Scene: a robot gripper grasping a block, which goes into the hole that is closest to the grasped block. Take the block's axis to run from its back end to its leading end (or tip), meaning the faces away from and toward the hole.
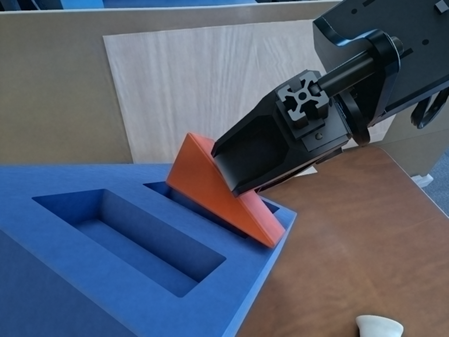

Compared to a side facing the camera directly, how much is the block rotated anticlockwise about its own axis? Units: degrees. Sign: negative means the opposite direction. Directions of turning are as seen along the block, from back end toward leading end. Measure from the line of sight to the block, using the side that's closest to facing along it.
-14
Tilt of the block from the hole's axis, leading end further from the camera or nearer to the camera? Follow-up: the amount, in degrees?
1° nearer
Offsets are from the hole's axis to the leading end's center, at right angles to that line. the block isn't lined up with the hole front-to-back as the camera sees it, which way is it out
forward, toward the camera
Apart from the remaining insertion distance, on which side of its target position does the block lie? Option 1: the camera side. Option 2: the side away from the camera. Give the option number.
1
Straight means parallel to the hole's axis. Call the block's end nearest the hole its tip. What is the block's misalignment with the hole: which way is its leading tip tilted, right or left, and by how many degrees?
Left, 5 degrees
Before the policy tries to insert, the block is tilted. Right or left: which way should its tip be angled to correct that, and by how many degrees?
Right, 5 degrees
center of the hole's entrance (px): [204, 204]
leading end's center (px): [225, 210]
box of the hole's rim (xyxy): [141, 180, 262, 239]
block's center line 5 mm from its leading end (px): [230, 201]
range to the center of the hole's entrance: 14.1 cm
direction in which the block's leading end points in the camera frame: [-0.43, 0.89, 0.15]
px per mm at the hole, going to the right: 1.9
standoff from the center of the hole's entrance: 4 mm
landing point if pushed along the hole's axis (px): [222, 217]
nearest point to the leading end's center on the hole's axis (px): [207, 197]
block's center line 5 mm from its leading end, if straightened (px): [229, 200]
